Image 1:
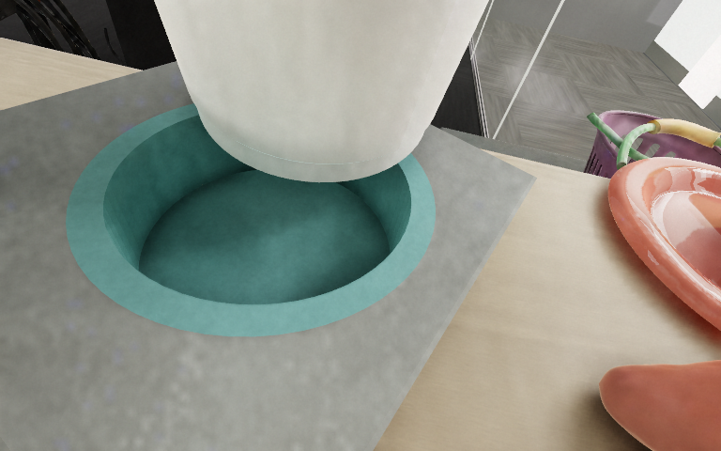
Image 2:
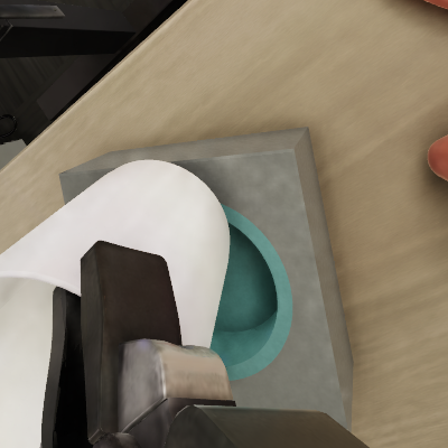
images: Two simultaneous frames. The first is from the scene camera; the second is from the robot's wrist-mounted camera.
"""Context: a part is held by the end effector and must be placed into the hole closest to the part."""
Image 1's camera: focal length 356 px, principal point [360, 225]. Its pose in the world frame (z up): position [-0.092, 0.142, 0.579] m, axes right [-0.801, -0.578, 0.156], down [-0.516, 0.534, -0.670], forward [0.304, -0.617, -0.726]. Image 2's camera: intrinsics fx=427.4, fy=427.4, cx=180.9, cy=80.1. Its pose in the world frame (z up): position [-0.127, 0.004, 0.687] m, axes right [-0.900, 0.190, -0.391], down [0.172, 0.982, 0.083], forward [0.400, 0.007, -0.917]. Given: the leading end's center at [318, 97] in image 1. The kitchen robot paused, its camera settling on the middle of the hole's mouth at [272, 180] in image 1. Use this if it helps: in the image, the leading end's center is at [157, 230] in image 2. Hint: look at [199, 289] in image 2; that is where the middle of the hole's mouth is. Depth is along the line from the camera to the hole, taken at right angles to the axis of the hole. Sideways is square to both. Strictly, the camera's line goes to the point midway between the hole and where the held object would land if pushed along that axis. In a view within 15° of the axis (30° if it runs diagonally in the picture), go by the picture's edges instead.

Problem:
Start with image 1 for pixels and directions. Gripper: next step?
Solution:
Swing the part's back end 10° farther from the camera, pivoting on its leading end. Shift the part 11.2 mm left and 29.2 mm closer to the camera. Then push it straight in.
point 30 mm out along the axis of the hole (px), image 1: [268, 53]
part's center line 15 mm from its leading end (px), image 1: [321, 47]
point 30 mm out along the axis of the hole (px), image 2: [170, 331]
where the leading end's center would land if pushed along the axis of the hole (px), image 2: [164, 224]
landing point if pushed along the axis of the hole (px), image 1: [316, 118]

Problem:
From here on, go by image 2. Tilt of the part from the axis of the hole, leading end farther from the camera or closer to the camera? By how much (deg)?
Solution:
1° closer

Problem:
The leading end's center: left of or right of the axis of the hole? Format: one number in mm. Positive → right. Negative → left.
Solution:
-29.3

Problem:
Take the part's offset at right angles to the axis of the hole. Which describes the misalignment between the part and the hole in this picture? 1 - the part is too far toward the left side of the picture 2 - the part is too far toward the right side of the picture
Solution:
1
